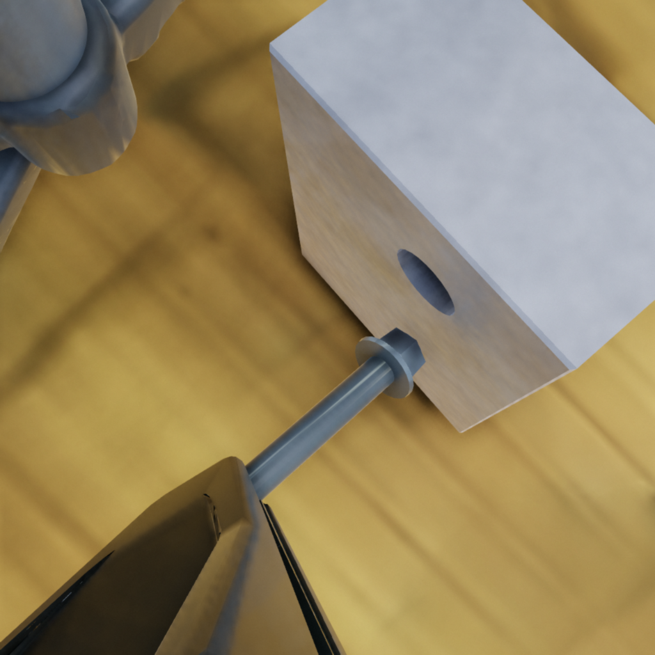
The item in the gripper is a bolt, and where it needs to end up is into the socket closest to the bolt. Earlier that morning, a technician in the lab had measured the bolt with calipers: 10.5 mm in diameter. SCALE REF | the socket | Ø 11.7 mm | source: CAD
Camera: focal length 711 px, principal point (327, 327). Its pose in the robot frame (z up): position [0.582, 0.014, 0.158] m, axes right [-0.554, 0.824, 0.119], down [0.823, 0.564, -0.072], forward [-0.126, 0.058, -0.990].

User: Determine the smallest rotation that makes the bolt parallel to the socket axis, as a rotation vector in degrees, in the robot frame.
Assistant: [6, 19, 1]
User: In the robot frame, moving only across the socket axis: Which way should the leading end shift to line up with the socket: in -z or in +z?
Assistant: +z
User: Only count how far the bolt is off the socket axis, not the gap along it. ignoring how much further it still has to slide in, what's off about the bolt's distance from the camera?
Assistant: it's too far
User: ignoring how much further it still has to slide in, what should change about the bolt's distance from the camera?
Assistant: make it closer
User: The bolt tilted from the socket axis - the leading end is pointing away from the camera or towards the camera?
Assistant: Away
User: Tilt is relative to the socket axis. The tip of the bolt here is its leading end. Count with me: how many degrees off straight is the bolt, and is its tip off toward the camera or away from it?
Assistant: 20 degrees, away from the camera.
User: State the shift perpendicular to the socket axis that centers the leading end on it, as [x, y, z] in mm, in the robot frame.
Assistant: [-1.7, -5.9, 8.0]
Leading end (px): (408, 346)
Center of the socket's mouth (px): (425, 282)
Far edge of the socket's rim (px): (417, 290)
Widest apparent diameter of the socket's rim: 85 px
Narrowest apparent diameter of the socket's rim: 24 px
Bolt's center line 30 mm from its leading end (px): (259, 477)
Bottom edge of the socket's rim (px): (453, 315)
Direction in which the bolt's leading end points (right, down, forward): [0.69, -0.55, 0.47]
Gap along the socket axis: 6 mm
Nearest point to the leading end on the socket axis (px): (393, 309)
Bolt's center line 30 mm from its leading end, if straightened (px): (250, 479)
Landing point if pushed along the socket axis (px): (437, 321)
